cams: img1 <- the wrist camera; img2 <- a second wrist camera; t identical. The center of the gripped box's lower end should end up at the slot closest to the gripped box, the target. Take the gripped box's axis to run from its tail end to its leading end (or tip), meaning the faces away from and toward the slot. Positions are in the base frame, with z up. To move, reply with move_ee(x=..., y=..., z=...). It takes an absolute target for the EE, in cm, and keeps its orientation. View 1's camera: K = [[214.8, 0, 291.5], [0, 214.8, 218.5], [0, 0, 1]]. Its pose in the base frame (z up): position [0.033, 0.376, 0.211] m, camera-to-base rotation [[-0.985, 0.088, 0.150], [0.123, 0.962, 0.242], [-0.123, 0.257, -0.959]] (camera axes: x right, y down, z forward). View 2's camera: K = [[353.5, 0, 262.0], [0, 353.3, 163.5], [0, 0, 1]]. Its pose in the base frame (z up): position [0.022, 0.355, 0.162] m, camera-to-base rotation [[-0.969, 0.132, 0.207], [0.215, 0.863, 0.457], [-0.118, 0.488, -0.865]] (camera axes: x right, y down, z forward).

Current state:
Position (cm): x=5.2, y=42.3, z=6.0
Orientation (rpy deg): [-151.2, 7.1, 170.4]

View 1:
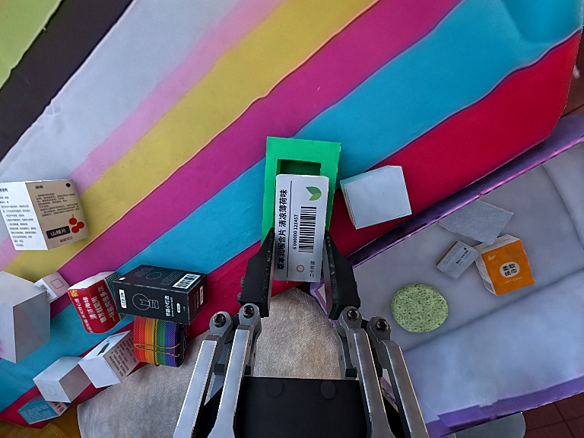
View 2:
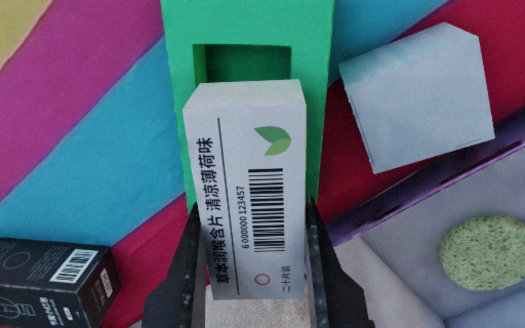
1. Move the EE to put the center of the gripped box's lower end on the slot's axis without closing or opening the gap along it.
move_ee(x=5.6, y=41.3, z=6.0)
